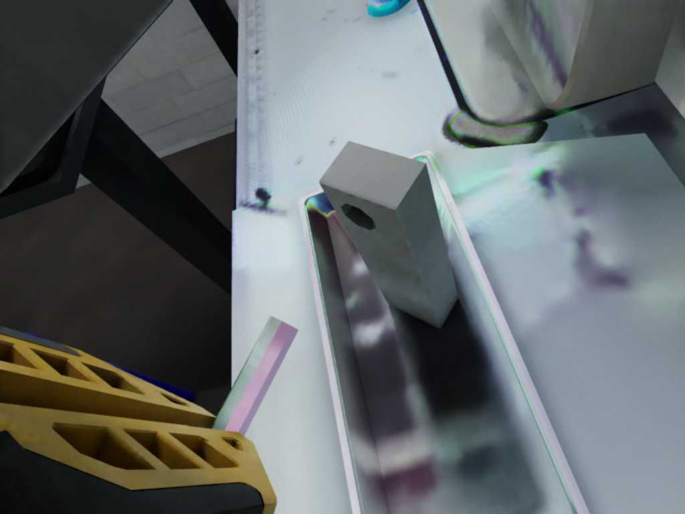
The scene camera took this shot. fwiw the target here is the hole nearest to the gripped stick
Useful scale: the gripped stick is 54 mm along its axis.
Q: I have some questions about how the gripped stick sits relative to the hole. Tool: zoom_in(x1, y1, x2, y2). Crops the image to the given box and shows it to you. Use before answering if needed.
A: zoom_in(120, 150, 450, 480)
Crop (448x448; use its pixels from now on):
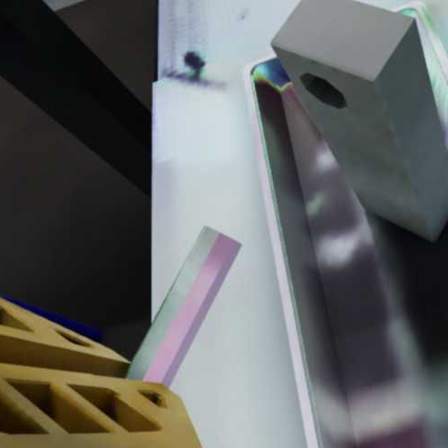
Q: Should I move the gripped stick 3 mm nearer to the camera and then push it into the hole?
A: No. Swing the gripped stick's rear end 7° to the left and 3° nearer to the camera, pivoting on its leading end. Then make that move, and slide it straight in.
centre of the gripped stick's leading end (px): (223, 234)
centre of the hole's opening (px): (323, 91)
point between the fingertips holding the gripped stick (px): (142, 406)
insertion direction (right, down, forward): [0.54, -0.80, 0.27]
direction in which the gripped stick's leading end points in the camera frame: [0.44, -0.87, 0.22]
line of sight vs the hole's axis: 69°
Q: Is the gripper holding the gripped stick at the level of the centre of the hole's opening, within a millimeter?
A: no
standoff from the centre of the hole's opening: 33 mm
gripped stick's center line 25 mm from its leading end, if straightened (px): (139, 356)
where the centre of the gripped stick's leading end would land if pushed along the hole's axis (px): (318, 94)
